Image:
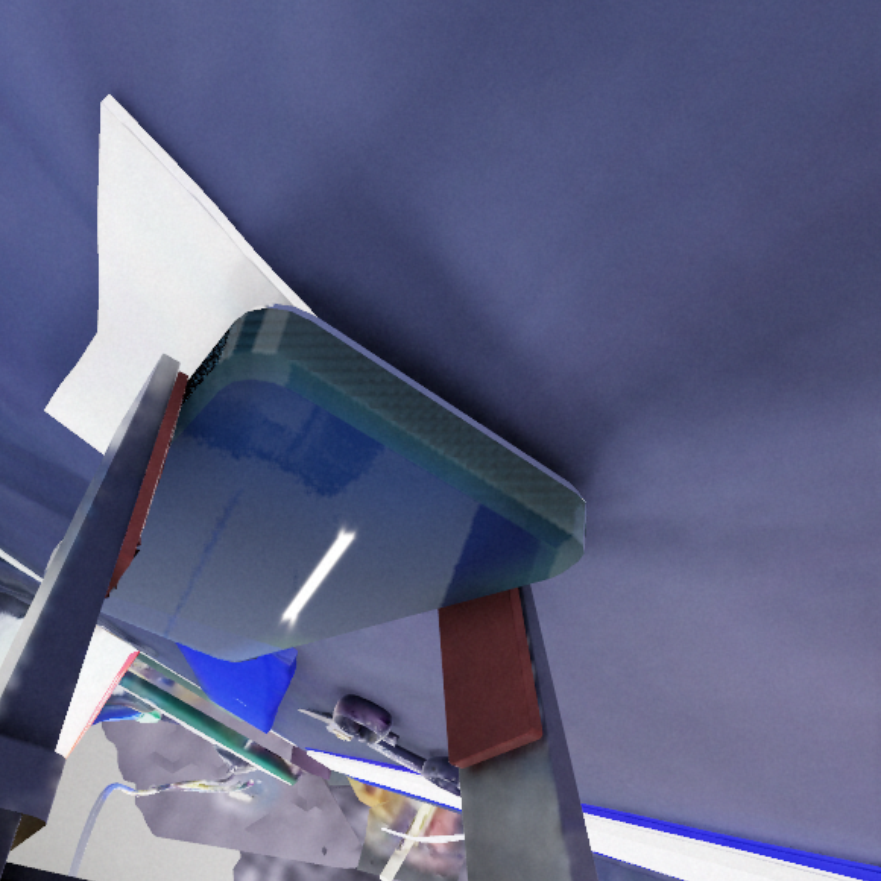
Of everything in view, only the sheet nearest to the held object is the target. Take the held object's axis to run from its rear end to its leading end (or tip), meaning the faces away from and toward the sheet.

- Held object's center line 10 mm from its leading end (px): (238, 566)
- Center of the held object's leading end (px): (248, 533)
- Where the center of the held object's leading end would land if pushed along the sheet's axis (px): (288, 470)
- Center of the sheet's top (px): (207, 438)
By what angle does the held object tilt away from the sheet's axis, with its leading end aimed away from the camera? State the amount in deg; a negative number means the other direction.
9
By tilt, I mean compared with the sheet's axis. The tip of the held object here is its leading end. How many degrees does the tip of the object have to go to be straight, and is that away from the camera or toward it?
9°, toward the camera
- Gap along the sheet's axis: 21.9 mm
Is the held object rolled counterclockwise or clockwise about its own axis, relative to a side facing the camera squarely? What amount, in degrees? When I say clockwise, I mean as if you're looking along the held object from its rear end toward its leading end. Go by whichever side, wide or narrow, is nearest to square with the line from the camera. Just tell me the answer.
Clockwise, 20 deg
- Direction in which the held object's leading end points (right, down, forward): [0.25, -0.87, 0.44]
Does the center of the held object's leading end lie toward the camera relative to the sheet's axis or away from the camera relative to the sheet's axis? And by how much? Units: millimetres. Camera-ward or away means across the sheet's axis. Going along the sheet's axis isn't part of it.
Toward, 14.1 mm
